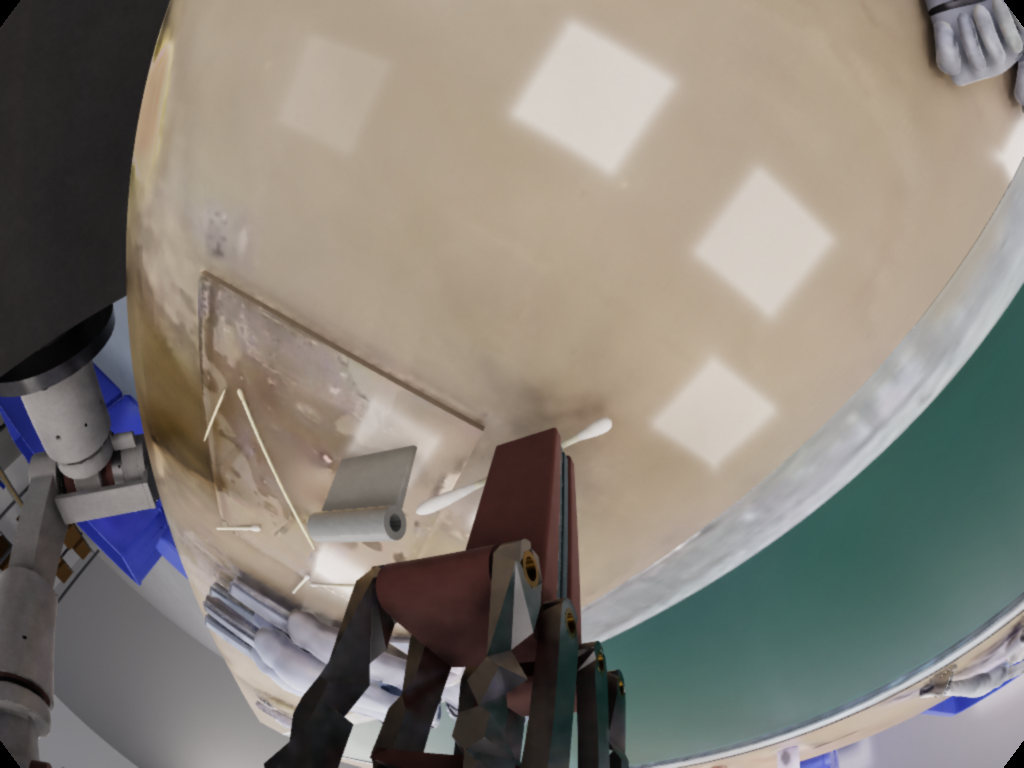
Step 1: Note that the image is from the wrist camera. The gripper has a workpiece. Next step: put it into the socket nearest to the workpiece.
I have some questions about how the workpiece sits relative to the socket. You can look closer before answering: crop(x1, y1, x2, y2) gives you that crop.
crop(330, 410, 490, 570)
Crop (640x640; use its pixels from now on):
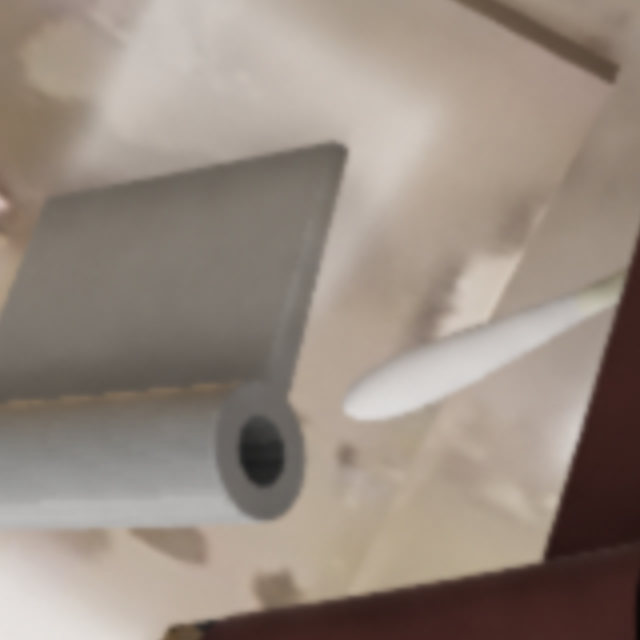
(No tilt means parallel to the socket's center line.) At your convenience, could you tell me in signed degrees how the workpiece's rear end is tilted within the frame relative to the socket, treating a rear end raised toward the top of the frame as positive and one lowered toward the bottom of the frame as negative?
+16.7°
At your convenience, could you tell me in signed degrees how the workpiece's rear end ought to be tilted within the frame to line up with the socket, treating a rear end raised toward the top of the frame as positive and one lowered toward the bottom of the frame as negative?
-16.7°
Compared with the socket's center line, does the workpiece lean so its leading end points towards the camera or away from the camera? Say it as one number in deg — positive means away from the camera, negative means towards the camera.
-14.6
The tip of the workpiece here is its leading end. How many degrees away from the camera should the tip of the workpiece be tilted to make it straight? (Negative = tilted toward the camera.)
14.6°
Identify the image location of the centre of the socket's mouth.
[261, 451]
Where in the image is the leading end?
[345, 408]
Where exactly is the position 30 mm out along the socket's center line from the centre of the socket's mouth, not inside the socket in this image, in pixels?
[560, 424]
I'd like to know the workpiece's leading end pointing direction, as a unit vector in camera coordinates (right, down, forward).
[-0.90, 0.44, 0.04]
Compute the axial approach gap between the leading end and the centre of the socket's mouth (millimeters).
9
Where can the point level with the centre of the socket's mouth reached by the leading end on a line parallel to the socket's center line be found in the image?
[268, 415]
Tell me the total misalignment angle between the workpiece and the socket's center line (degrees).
22.0
